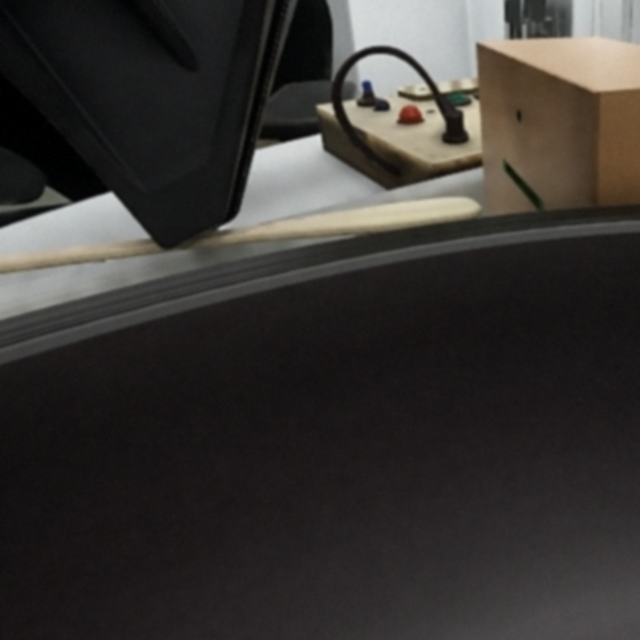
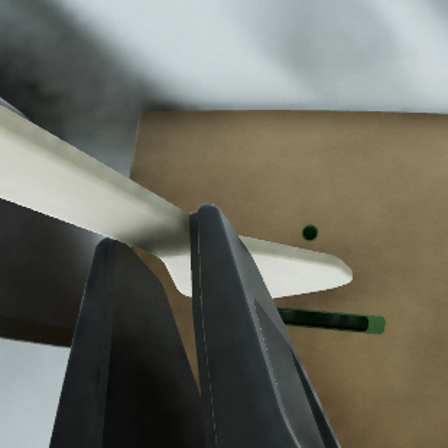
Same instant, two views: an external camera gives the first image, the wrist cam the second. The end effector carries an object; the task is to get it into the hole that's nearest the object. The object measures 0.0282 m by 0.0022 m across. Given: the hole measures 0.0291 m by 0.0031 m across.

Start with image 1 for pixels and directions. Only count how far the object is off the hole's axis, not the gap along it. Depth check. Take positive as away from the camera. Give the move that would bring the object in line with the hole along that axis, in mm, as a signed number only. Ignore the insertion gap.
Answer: -1.4

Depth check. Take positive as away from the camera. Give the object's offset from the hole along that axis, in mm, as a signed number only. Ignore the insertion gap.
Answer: +1.4

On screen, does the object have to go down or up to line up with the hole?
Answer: Up

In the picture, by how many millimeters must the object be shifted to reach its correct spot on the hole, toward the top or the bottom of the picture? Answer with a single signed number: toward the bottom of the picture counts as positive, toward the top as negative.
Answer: -4.0 mm

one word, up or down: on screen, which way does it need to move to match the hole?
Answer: up

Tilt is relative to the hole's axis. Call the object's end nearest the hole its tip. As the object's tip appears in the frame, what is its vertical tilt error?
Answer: Tip tilted down

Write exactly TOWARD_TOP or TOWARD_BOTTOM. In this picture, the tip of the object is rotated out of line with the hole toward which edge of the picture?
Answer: TOWARD_BOTTOM
